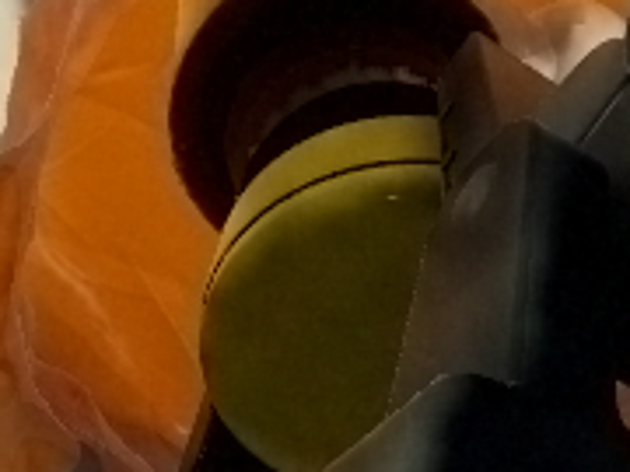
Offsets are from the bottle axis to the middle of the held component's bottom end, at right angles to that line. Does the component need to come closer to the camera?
Yes.
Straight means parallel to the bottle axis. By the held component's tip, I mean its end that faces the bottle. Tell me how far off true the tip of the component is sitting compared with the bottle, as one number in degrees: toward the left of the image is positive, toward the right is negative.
-8°
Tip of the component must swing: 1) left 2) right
1
